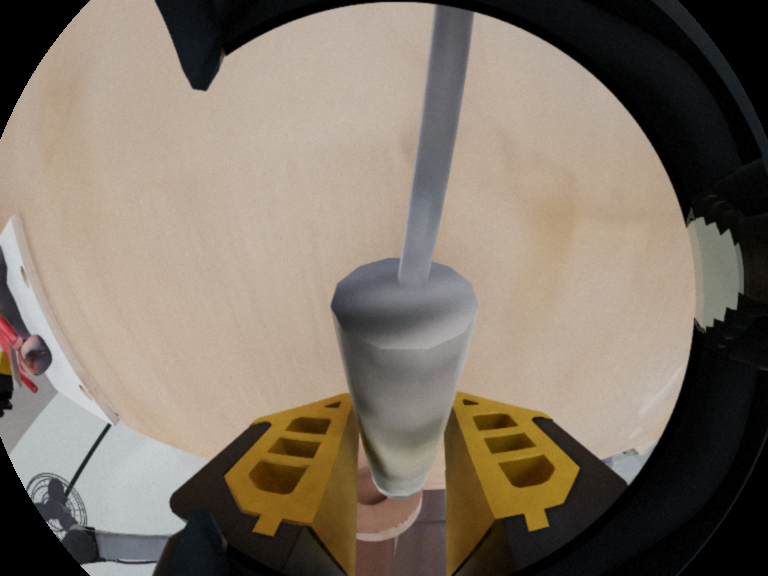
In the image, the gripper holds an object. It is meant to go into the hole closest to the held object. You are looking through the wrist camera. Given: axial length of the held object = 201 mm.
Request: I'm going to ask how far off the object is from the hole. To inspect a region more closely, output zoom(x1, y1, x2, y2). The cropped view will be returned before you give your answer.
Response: zoom(270, 300, 520, 550)
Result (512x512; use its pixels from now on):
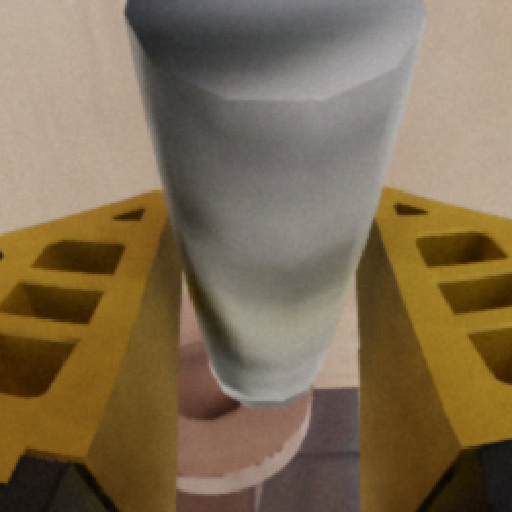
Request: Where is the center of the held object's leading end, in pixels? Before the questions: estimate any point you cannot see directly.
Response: (265, 358)
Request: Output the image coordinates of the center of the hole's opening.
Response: (203, 379)
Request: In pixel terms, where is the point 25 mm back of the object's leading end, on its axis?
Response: (269, 327)
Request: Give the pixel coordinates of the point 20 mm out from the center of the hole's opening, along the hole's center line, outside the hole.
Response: (195, 351)
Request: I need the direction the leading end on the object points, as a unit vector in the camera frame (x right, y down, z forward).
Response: [0.02, 0.80, 0.60]
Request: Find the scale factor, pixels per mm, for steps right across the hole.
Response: 3.4
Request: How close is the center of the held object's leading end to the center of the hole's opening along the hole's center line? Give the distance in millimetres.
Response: 31.8 mm
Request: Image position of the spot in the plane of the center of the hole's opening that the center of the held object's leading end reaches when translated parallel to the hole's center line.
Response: (268, 402)
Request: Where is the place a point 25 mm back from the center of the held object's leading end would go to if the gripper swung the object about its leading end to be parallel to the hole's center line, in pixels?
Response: (262, 310)
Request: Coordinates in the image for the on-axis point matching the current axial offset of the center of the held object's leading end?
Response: (190, 332)
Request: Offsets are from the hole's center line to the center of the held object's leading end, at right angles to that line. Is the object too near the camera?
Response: Yes
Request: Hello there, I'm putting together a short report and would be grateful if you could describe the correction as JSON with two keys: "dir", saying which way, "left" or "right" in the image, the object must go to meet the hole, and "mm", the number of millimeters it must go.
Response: {"dir": "left", "mm": 17.2}
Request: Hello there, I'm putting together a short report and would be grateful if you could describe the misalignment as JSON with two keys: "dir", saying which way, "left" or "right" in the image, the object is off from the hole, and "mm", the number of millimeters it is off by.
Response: {"dir": "right", "mm": 17.2}
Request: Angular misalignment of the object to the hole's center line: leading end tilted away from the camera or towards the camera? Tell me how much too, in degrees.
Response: 10 degrees away
